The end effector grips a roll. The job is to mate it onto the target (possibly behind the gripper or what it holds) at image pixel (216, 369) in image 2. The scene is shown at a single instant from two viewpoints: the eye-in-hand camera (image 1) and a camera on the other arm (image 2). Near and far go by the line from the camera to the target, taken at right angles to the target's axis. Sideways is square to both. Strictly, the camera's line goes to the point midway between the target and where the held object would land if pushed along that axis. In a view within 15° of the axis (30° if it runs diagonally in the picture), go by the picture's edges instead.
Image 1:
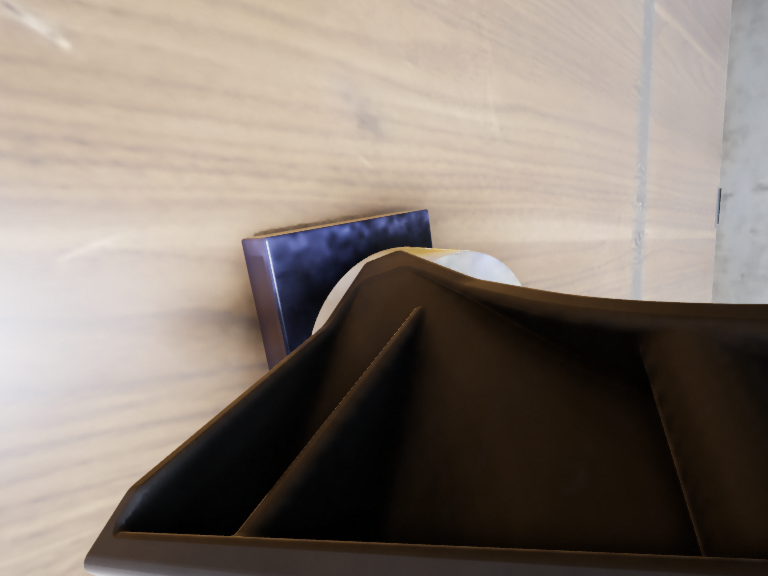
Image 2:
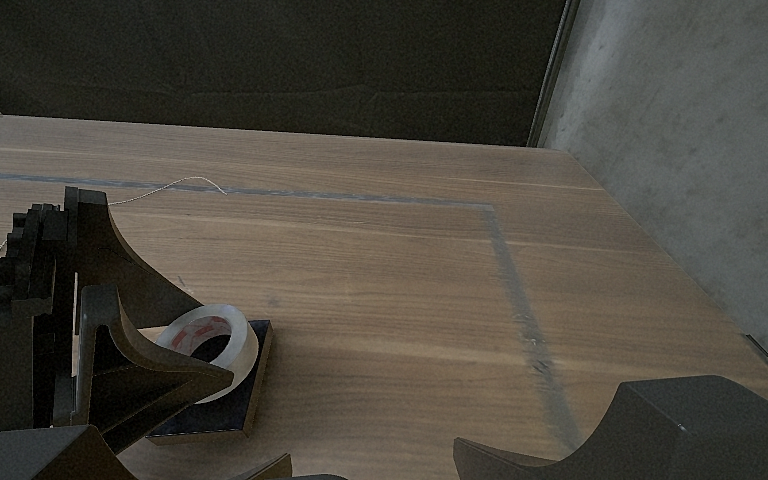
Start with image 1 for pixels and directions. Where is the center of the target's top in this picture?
(379, 353)

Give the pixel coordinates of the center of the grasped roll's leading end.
(399, 348)

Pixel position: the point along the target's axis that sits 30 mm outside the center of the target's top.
(443, 374)

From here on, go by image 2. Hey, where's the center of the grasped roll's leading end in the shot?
(215, 358)

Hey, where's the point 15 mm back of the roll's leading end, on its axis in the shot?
(207, 349)

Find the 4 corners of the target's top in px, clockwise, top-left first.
(196, 322), (270, 318), (242, 430), (143, 438)

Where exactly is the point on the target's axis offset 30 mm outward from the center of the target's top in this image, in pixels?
(203, 349)

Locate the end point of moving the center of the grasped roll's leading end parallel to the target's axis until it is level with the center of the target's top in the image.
(219, 364)

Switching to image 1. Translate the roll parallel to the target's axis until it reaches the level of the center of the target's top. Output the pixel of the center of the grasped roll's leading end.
(380, 343)

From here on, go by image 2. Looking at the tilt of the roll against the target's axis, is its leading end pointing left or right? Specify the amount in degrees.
3.2 degrees right

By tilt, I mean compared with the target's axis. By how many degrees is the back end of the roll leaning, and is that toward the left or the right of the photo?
3.2°, toward the left.

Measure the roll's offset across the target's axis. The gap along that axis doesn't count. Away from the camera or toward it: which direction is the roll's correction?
Toward the camera.

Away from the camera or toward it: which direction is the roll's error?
Away from the camera.

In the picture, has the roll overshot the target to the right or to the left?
It has overshot to the right.
